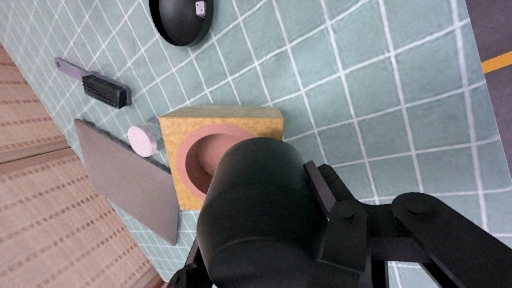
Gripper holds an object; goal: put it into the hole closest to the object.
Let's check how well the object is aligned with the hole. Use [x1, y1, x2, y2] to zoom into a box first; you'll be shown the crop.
[170, 48, 410, 288]
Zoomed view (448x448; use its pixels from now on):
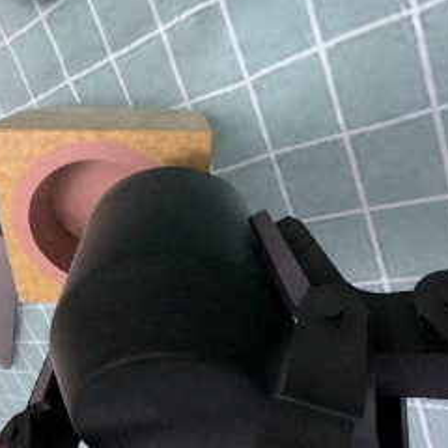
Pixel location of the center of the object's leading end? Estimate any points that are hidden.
[172, 248]
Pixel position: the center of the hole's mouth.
[101, 227]
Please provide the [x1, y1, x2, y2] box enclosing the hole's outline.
[28, 159, 174, 284]
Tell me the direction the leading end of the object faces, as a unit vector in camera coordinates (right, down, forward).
[0.04, -0.39, 0.92]
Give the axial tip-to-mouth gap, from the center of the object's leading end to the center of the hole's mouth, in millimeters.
28.5 mm
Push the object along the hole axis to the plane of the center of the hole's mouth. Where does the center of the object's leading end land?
[171, 214]
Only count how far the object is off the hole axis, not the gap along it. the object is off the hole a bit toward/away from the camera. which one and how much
toward, 15.5 mm
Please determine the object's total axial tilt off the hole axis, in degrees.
1°
